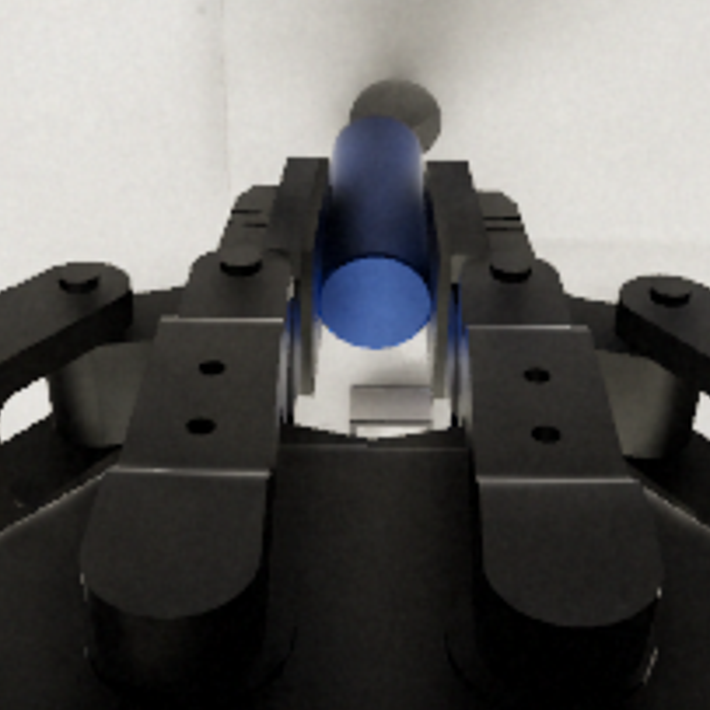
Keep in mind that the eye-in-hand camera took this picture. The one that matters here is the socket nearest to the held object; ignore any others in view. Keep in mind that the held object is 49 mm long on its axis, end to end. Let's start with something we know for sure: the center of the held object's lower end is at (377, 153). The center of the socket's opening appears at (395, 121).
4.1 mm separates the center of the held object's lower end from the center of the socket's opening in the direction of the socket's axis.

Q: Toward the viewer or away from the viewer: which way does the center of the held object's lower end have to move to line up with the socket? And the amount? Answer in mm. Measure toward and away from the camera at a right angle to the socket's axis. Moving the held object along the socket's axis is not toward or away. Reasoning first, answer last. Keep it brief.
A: Leading end at (377, 153), socket at (395, 121)
Gap along the axis ≈ 4.1 mm
Pushed straight in, it lands at (377, 144)
Its miss has a component of 22.3 px away from the viewer
Scale that way ≈ 4.93 px/mm
Offset = 22.3 / 4.93 = 4.5 mm
So: toward, 4.5 mm
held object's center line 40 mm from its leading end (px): (375, 270)
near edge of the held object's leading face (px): (377, 112)
